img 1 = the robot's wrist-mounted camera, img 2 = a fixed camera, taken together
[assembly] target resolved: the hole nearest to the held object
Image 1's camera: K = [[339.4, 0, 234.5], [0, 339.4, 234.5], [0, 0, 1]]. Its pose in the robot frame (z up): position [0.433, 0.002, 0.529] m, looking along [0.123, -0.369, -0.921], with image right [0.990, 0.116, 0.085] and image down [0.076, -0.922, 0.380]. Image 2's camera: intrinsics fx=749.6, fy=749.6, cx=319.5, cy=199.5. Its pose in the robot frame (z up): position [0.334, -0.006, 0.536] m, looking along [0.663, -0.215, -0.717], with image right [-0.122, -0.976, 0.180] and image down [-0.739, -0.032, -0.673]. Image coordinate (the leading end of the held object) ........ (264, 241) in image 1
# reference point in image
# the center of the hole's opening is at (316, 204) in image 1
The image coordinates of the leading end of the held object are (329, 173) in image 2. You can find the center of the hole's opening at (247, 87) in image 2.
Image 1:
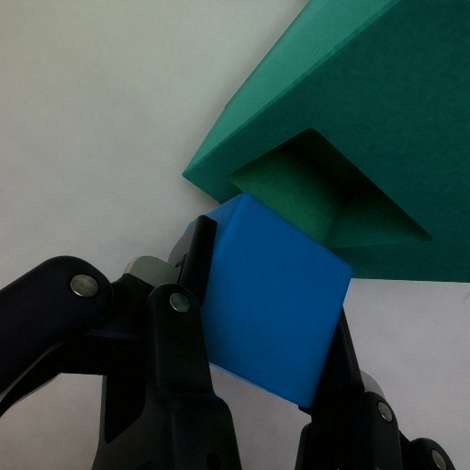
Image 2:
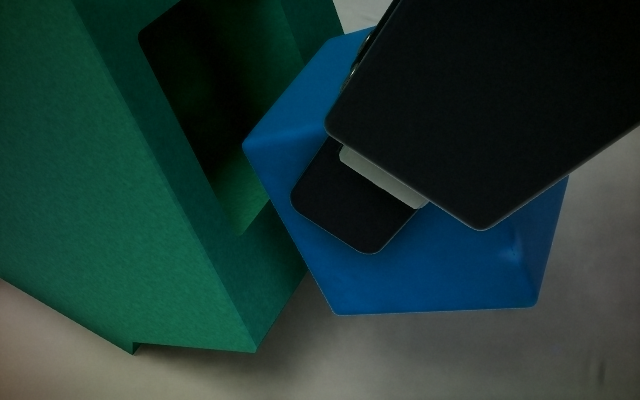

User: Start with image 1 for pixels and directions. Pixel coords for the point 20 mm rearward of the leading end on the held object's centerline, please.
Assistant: (244, 287)
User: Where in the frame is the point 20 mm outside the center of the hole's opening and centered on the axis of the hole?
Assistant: (291, 256)
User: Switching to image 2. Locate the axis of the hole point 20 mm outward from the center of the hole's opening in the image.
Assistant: (319, 76)
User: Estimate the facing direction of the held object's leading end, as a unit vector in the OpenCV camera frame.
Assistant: [-0.83, 0.12, 0.55]
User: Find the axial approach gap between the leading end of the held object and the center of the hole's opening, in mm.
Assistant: 11
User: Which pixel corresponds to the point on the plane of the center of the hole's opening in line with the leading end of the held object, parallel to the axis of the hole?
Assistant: (291, 176)
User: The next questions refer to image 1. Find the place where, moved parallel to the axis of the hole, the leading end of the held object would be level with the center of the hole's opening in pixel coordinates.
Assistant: (276, 218)
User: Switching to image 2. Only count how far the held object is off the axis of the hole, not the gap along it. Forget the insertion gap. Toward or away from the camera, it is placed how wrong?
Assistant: Too far away from the camera
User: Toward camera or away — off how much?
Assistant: 14 mm away from the camera.
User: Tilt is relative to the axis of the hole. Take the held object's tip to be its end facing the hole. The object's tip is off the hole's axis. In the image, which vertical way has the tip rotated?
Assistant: Down
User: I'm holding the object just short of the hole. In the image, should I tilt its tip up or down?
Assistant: Up
